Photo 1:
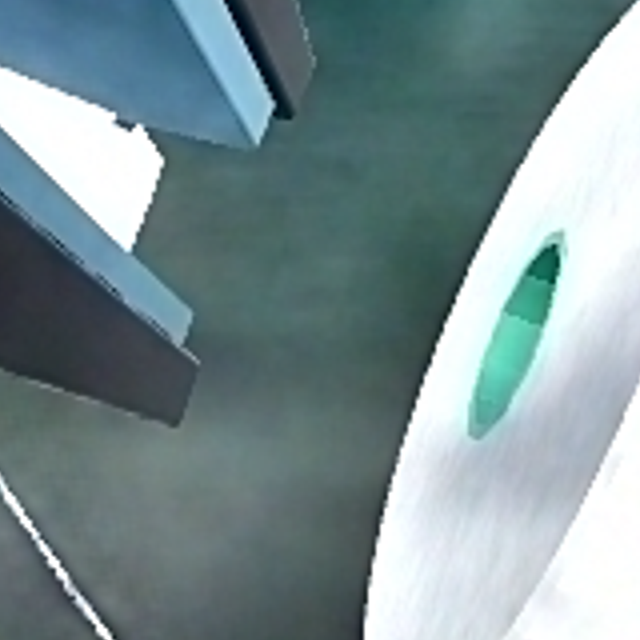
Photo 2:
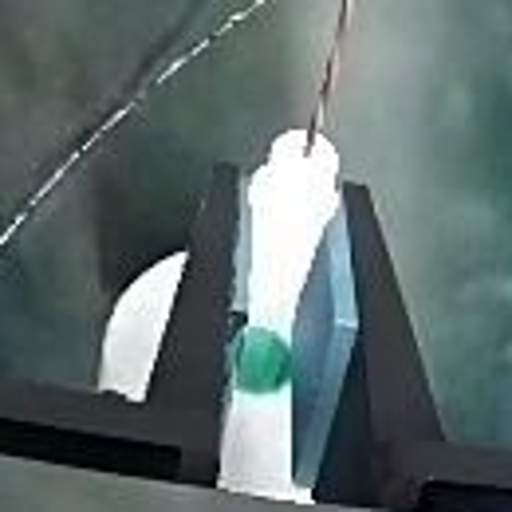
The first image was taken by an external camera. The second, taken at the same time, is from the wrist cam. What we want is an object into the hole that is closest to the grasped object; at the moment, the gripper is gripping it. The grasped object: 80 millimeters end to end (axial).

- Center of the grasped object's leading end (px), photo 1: (136,222)
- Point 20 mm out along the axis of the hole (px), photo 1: (248,224)
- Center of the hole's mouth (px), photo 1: (514,333)
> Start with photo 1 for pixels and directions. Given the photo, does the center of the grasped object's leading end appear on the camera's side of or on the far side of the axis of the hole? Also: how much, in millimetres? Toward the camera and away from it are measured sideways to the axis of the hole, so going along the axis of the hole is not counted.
1.9 mm to the camera's side
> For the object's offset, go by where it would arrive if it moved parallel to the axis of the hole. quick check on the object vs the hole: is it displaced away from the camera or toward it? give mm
toward the camera, 1.9 mm
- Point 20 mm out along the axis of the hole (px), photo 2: (278,297)
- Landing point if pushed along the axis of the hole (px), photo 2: (240,362)
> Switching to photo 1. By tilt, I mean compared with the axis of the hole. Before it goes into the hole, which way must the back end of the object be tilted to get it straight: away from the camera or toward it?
The back end must be tilted 9.4° away from the camera.
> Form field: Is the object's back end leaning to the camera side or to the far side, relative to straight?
The back end leans 9.4° to the camera side.
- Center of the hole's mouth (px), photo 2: (256,360)
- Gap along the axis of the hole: 26.9 mm
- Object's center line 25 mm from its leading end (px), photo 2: (293,194)
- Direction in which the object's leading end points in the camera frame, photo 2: [-0.10, 0.55, 0.83]
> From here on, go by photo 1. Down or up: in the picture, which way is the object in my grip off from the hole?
down
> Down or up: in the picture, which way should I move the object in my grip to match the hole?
up
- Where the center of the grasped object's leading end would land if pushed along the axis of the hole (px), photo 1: (505,371)
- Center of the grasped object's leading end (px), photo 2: (268,276)
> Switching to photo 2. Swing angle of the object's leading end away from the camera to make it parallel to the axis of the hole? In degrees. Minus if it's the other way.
-9.4
